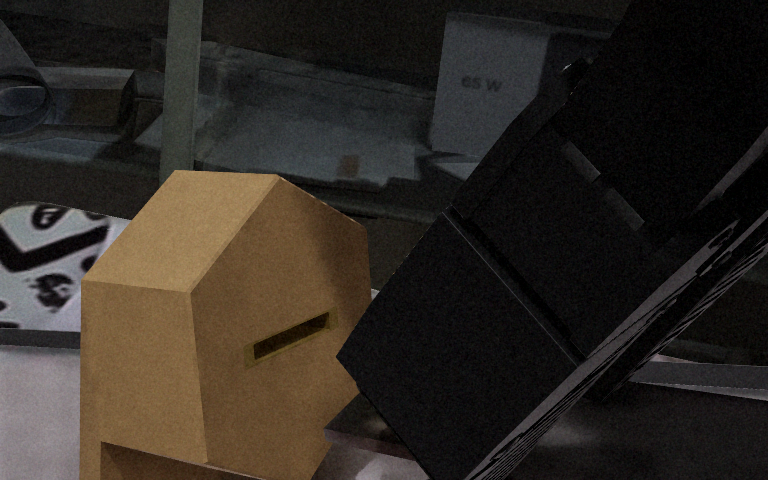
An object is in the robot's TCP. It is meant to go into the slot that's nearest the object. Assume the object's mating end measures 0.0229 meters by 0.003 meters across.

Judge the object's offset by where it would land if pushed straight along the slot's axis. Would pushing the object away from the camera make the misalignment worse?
Yes
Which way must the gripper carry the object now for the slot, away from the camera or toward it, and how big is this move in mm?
Toward the camera, 11.2 mm.
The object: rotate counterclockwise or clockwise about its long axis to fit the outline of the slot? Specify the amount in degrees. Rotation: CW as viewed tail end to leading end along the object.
clockwise, 11 degrees
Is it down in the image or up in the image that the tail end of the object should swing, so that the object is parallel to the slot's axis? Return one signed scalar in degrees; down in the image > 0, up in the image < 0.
1
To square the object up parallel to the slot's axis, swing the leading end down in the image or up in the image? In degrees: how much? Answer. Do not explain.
up, 1 degree
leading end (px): [351, 404]
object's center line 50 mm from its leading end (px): [585, 441]
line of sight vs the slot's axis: 53 degrees
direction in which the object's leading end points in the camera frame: [-0.83, -0.05, 0.56]
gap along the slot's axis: 8.3 mm
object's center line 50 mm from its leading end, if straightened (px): [585, 444]
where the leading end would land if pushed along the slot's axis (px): [317, 399]
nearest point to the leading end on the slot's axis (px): [327, 341]
